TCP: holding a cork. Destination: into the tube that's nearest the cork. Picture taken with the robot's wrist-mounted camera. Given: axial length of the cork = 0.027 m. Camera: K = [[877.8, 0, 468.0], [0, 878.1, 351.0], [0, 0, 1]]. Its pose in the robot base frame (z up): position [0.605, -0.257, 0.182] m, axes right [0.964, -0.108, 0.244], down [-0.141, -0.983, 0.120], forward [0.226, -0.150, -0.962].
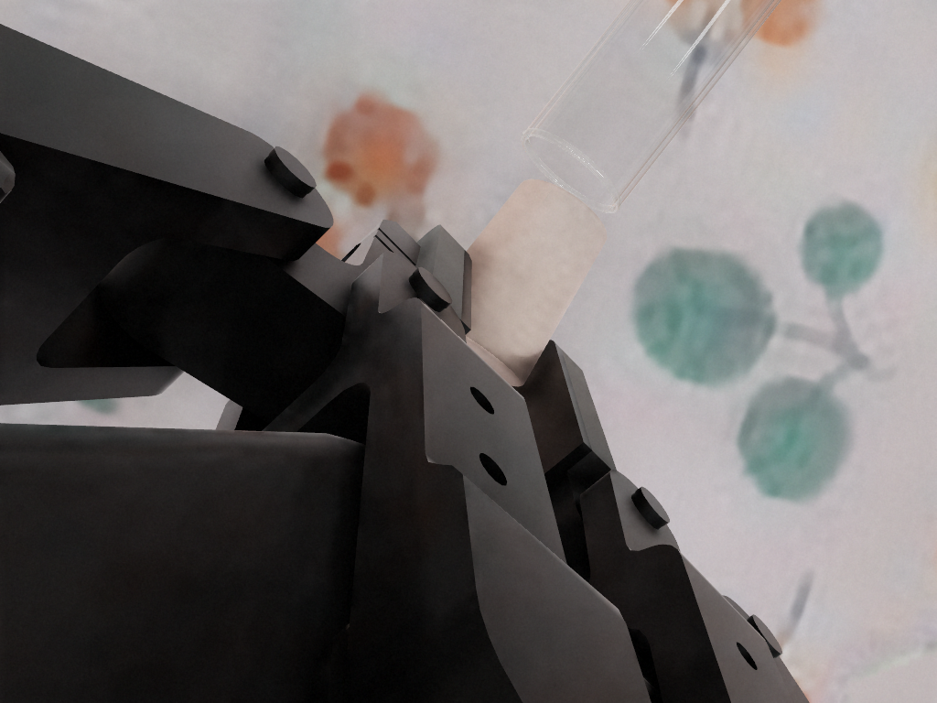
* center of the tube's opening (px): (568, 174)
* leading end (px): (564, 210)
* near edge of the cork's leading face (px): (576, 195)
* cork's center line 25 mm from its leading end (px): (475, 341)
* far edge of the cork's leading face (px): (553, 224)
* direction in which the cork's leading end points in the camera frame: [0.56, -0.81, 0.16]
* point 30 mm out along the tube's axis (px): (453, 320)

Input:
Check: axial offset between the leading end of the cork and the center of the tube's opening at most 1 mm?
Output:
no
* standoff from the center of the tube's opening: 6.1 mm
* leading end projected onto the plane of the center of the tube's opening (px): (588, 180)
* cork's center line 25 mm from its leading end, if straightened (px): (465, 336)

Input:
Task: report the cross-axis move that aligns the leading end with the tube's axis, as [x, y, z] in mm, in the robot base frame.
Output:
[-1.3, 1.4, -4.9]

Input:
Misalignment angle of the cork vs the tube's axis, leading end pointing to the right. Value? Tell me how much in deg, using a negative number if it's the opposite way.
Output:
-3.6

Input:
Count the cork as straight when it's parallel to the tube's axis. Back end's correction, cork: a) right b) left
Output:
b

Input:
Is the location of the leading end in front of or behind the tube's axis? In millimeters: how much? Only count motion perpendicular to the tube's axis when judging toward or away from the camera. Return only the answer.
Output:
in front, 4.3 mm

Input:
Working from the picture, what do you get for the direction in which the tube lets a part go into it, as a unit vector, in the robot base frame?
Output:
[0.72, 0.70, 0.00]

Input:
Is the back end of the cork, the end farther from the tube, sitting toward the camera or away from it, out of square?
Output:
Toward the camera
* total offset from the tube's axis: 5.3 mm
